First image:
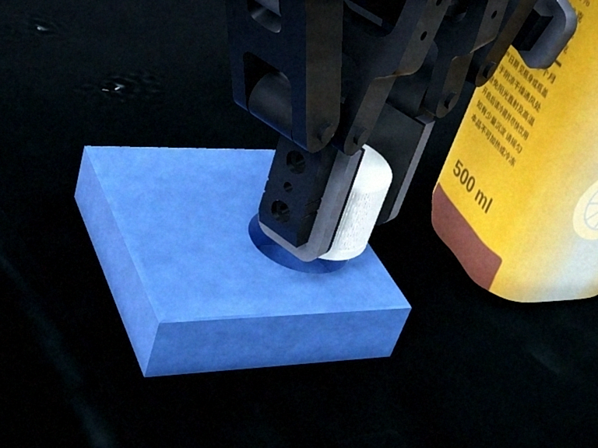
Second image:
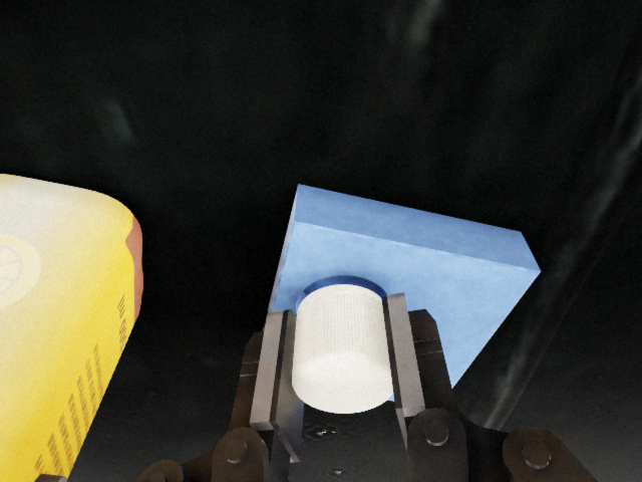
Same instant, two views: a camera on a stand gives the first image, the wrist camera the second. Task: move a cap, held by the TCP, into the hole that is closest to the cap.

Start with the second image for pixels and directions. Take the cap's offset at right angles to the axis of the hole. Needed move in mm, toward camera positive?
-5.8 mm
